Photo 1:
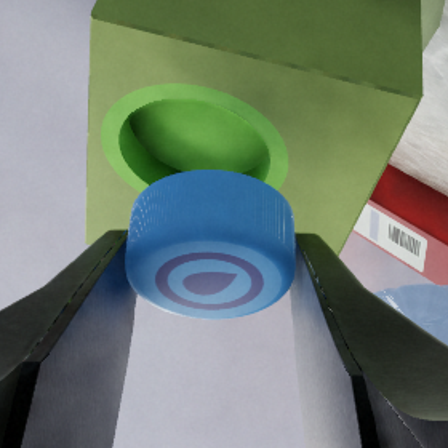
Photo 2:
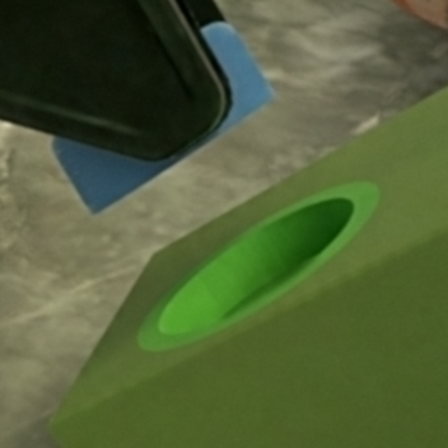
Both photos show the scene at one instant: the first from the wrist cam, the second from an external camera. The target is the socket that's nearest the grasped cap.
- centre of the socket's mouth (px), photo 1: (194, 154)
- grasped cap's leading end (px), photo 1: (213, 222)
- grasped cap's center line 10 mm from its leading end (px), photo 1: (210, 264)
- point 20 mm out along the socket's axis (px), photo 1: (175, 226)
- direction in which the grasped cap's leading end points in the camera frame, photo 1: [0.00, -0.75, 0.66]
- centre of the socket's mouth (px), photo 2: (252, 265)
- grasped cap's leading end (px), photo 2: (181, 156)
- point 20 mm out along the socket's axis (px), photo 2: (180, 157)
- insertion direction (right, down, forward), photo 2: [0.59, 0.77, 0.24]
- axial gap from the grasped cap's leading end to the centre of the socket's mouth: 1.9 cm
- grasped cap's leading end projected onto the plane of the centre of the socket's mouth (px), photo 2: (246, 254)
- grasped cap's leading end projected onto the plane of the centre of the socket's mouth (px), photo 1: (228, 154)
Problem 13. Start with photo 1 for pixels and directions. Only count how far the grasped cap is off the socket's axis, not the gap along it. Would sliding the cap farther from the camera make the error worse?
No
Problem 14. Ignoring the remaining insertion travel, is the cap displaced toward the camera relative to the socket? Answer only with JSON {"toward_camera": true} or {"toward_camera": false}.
{"toward_camera": true}
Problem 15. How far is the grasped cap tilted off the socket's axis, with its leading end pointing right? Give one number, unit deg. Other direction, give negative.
-7
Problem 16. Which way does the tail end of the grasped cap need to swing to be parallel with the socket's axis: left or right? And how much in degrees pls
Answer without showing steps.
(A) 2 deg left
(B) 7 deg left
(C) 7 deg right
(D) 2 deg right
B
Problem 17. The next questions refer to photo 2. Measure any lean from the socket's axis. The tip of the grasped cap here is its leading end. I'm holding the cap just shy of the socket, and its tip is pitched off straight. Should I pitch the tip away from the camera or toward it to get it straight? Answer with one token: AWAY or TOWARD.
AWAY
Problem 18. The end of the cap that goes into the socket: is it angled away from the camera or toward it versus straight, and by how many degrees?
Toward the camera, 7°
